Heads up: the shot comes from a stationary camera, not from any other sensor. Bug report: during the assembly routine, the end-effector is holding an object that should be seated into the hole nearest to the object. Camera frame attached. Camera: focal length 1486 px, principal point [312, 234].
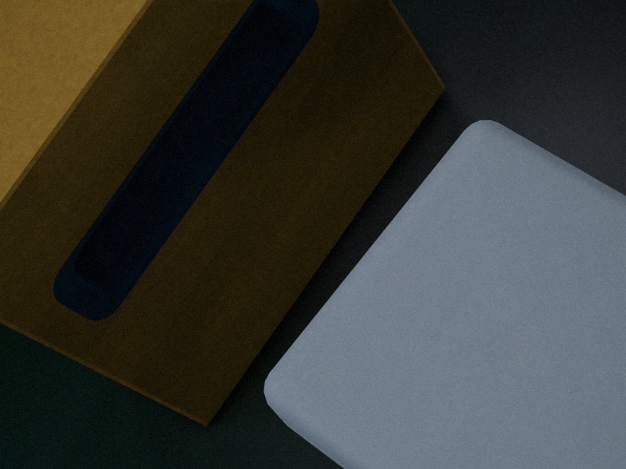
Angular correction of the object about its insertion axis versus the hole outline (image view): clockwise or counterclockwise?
counterclockwise
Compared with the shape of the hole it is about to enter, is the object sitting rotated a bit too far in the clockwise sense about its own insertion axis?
Yes
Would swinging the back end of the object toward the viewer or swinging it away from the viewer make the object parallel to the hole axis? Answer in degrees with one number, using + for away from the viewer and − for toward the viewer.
1
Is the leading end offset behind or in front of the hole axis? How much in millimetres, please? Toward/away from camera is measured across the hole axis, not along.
In front, 15.3 mm
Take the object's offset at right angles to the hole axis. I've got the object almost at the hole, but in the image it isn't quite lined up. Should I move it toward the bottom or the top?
bottom
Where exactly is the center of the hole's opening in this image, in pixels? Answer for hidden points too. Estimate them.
[191, 148]
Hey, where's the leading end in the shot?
[375, 261]
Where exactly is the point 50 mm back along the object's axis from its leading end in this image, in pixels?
[589, 403]
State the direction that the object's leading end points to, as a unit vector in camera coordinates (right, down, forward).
[-0.74, -0.49, 0.46]
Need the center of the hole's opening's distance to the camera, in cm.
32.8 cm
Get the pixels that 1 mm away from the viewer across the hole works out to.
2.5
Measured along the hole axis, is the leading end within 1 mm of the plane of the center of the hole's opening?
No
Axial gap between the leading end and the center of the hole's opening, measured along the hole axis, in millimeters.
58.8 mm
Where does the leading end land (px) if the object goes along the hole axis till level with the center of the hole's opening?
[160, 123]
